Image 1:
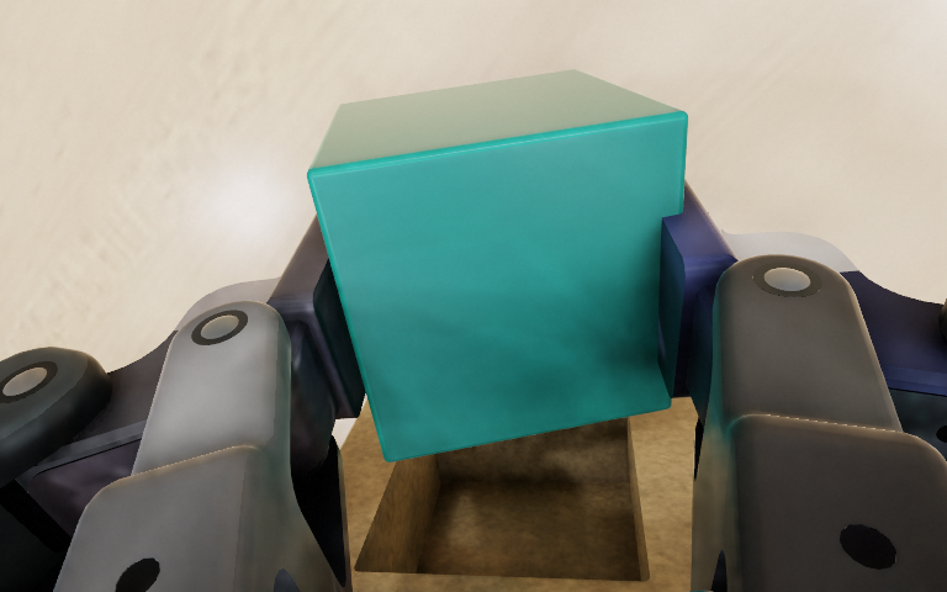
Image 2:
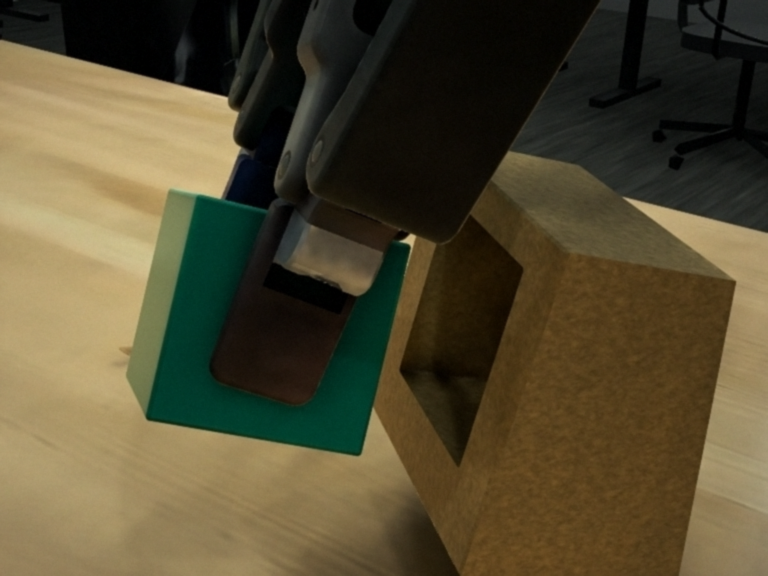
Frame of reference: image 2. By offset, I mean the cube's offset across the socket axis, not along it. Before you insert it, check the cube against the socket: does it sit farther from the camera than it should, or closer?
Farther

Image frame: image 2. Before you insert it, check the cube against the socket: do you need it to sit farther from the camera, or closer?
Closer

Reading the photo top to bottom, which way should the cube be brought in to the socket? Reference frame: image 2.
Toward the top

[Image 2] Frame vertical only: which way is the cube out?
Toward the bottom

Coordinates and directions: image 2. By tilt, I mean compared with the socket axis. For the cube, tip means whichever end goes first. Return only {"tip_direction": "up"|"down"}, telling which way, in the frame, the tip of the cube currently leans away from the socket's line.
{"tip_direction": "down"}

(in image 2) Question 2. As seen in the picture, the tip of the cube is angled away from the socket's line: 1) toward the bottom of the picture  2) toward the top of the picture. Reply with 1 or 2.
1
